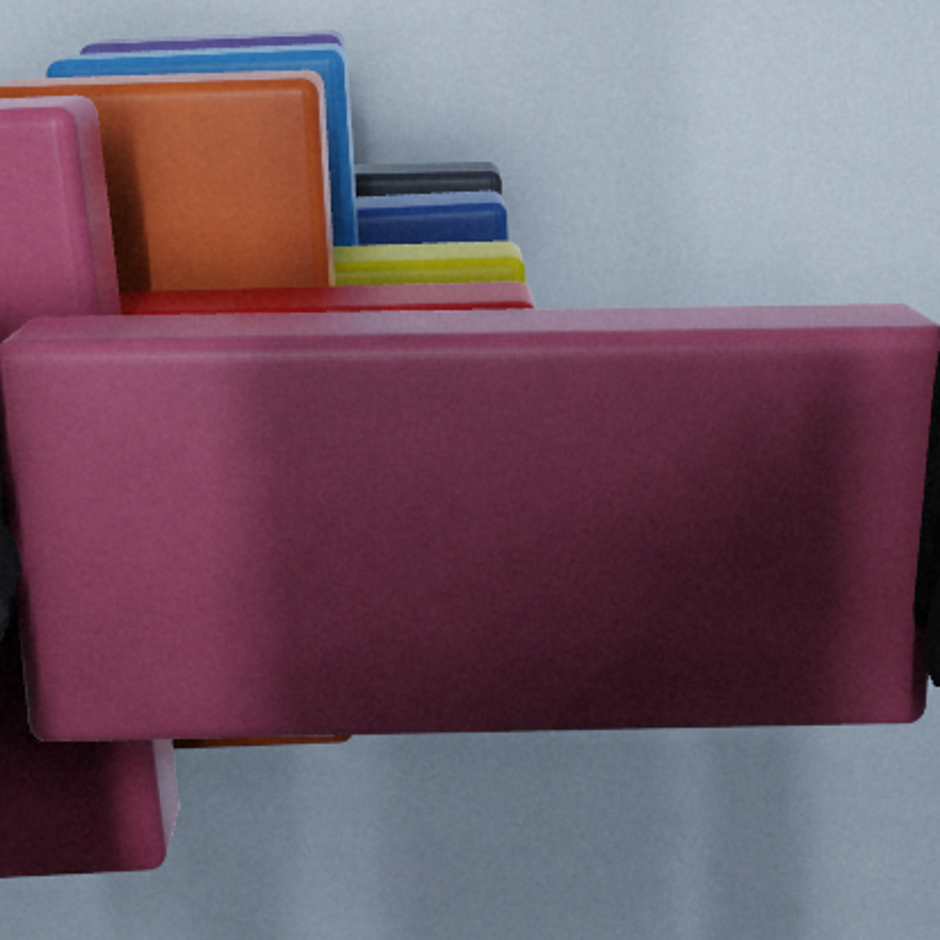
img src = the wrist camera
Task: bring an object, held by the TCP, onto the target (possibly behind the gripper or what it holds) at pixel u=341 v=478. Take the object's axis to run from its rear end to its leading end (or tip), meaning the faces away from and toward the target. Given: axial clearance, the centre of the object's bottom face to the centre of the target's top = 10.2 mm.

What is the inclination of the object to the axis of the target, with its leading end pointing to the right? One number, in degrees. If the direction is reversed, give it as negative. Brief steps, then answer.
Leading end at (474, 498)
10 mm back along its center line: (481, 572)
If it were straight, that would be at (482, 580)
The difference has a component of 1.4 px to the left
At about 22.84 px/mm, that's 1.4 / 22.84 = 0.1 mm
Its rear end leans asin(0.1 / 10) = 1° that way, so its leading end points to the right
Answer: 1

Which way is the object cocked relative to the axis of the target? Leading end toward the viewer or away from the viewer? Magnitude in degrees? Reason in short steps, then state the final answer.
Leading end at (474, 498)
10 mm back along its center line: (481, 572)
If it were straight, that would be at (482, 580)
The difference has a component of 8.1 px toward the viewer
At about 21.03 px/mm, that's 8.1 / 21.03 = 0.4 mm
Its rear end leans asin(0.4 / 10) = 2° that way, so its leading end points away from the viewer
Answer: 2° away

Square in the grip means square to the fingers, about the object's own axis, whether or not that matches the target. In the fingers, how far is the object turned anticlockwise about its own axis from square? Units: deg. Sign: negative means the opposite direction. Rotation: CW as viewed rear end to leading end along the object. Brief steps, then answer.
Across its leading end, its midline runs from (42, 506) to (901, 491)
Square in the fingers, that would run from (42, 501) to (901, 496)
So it's rolled about 1° anticlockwise
Answer: 1

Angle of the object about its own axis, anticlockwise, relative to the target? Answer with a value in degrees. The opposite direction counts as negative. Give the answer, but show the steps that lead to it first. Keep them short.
Across its leading end, its midline runs from (42, 506) to (901, 491)
Matched to the target, that would run from (42, 509) to (902, 488)
So it's rolled about 0°
Answer: 0

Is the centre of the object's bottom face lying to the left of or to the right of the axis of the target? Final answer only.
right

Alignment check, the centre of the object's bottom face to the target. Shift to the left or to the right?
left

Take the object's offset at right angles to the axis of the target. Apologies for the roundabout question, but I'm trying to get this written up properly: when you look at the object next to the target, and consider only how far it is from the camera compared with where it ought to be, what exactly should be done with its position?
Move it farther from the camera

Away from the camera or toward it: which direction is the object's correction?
Away from the camera.
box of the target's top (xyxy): [122, 301, 545, 643]
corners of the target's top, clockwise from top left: (122, 312), (544, 301), (545, 632), (152, 643)
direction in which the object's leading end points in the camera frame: [-0.02, -0.28, 0.96]
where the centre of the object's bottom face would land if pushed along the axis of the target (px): (468, 434)
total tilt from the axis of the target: 2°
